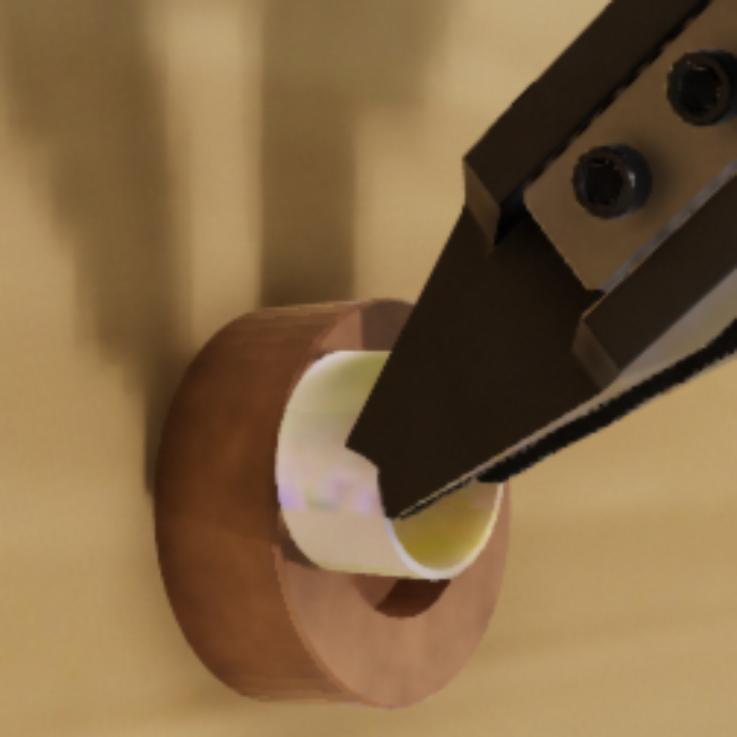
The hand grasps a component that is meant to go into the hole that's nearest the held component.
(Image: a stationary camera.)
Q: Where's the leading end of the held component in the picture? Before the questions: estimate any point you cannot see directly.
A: (344, 460)
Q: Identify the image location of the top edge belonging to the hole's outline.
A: (399, 382)
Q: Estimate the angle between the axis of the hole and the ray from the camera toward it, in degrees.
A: 54
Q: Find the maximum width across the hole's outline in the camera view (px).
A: 236
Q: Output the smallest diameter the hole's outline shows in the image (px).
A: 135
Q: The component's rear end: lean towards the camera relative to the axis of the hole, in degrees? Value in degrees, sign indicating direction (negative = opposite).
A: 0
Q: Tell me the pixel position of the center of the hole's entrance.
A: (402, 499)
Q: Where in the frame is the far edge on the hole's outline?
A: (467, 497)
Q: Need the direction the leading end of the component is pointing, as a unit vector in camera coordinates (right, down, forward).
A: [-0.81, 0.05, 0.58]
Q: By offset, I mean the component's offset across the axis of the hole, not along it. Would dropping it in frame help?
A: Yes
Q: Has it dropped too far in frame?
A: No
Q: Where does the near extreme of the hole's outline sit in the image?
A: (331, 502)
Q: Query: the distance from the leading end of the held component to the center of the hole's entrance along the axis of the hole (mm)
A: 3.4
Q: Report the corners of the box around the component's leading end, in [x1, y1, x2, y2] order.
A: [276, 351, 407, 570]
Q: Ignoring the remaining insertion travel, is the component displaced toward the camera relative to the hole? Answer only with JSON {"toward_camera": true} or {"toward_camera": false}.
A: {"toward_camera": true}
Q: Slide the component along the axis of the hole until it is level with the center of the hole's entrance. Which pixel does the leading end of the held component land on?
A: (315, 460)
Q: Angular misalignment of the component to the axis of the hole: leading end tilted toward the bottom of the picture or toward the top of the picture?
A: up
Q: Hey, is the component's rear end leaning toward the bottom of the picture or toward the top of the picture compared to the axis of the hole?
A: down
